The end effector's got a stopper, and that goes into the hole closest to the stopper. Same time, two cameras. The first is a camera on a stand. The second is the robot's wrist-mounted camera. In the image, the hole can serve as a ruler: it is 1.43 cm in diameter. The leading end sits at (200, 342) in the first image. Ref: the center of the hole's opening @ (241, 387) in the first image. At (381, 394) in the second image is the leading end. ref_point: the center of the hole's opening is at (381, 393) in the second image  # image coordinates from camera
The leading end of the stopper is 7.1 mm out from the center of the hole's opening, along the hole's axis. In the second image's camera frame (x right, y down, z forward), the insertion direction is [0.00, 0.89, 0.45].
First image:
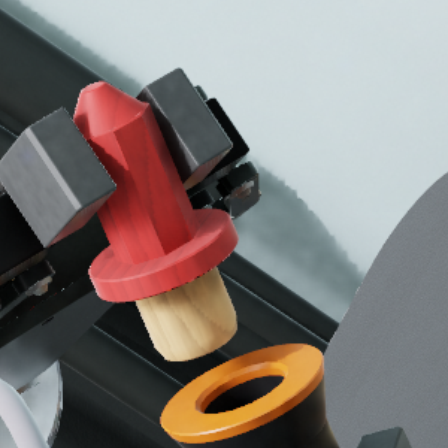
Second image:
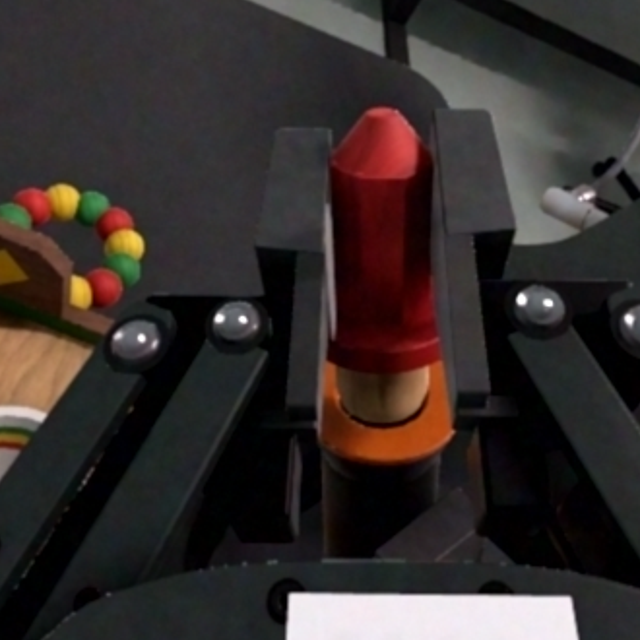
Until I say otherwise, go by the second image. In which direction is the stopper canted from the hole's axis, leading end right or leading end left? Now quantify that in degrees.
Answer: 1 deg right

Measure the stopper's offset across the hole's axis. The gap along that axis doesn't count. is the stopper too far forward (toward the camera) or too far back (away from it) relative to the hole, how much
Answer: too far forward, 8 mm

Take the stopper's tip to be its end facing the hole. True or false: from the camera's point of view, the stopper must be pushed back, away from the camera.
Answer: True

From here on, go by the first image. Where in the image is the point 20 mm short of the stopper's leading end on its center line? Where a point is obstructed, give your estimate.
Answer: (154, 232)

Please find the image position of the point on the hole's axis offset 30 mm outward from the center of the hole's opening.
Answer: (167, 220)

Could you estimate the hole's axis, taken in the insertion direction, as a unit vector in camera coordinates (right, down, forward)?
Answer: [0.38, 0.86, 0.34]

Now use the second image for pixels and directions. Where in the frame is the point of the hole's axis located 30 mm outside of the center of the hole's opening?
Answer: (384, 239)

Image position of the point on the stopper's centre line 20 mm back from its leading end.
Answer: (381, 284)

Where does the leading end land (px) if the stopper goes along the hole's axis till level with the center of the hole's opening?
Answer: (380, 428)

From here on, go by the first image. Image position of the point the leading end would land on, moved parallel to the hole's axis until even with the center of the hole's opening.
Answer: (217, 381)
